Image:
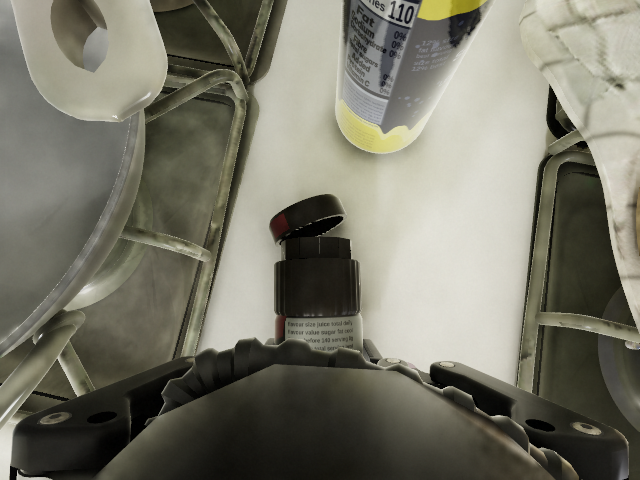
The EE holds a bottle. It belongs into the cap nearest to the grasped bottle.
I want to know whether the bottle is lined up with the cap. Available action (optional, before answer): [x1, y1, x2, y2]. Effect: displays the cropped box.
[240, 130, 460, 350]
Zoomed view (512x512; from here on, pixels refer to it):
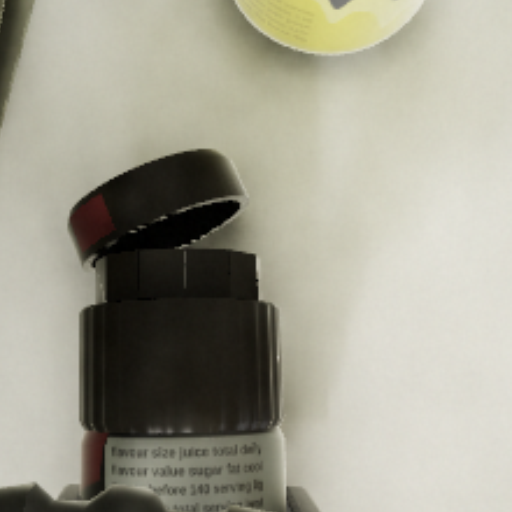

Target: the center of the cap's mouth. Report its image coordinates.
[166, 236]

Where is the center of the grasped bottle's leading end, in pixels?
[178, 260]

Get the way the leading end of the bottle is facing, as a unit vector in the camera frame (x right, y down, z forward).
[-0.02, -0.99, 0.15]

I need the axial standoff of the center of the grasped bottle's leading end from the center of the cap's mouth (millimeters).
8 mm

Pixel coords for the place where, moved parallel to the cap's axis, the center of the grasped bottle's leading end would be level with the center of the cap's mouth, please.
[164, 227]

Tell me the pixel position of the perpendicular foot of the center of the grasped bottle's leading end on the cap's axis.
[180, 267]

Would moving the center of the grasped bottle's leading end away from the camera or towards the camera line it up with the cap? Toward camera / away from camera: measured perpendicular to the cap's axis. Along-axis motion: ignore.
away

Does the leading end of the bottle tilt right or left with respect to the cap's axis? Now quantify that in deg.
right, 21.5 degrees
